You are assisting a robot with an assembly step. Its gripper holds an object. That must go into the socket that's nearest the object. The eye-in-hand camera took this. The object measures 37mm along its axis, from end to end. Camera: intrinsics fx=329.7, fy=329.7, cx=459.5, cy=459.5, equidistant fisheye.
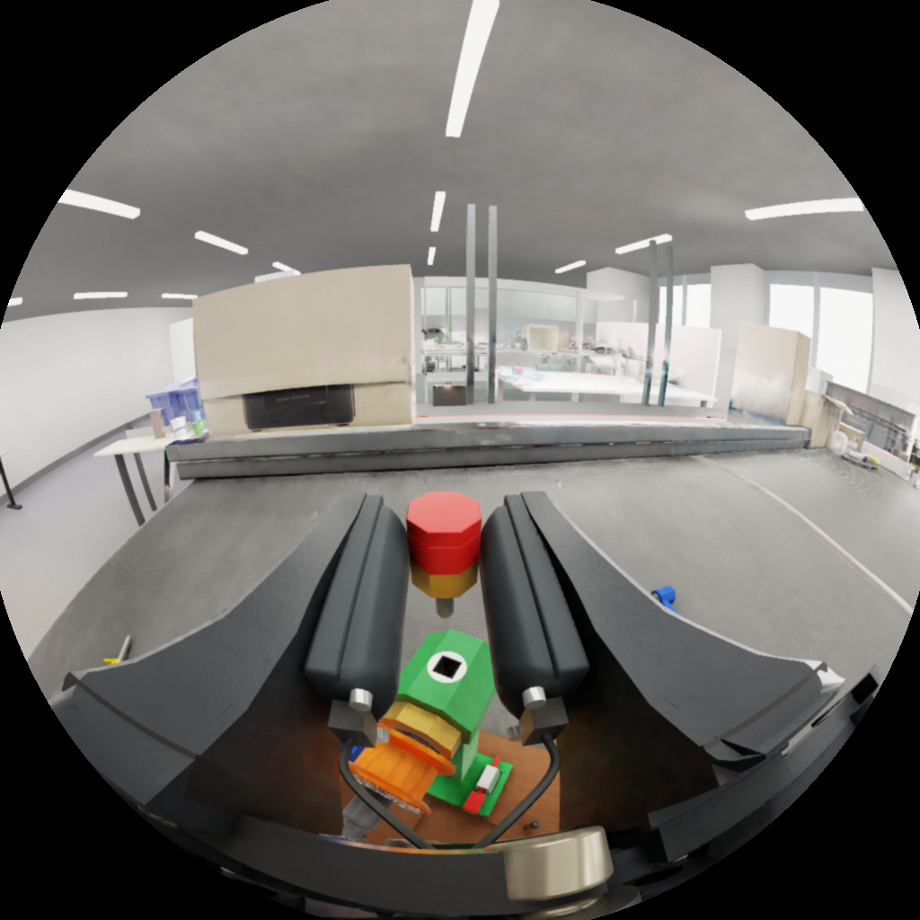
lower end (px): (445, 614)
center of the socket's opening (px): (447, 666)
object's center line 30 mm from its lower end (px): (444, 534)
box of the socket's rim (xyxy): [433, 656, 460, 677]
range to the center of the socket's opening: 11.6 cm
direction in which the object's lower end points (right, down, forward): [-0.02, 0.90, 0.43]
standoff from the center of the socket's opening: 2.46 cm
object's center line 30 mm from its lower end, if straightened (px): (442, 529)
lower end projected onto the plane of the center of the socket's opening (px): (446, 659)

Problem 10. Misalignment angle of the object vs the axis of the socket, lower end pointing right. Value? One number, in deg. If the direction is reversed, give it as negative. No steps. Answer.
-1

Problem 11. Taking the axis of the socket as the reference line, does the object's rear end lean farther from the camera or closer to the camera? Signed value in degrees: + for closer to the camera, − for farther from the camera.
4

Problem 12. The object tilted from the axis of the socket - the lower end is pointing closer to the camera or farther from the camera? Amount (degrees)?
farther, 4°

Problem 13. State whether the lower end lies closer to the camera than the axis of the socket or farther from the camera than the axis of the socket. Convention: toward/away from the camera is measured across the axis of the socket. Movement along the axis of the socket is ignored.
farther

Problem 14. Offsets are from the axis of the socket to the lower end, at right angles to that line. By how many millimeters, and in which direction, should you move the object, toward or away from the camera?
2.9 mm toward the camera
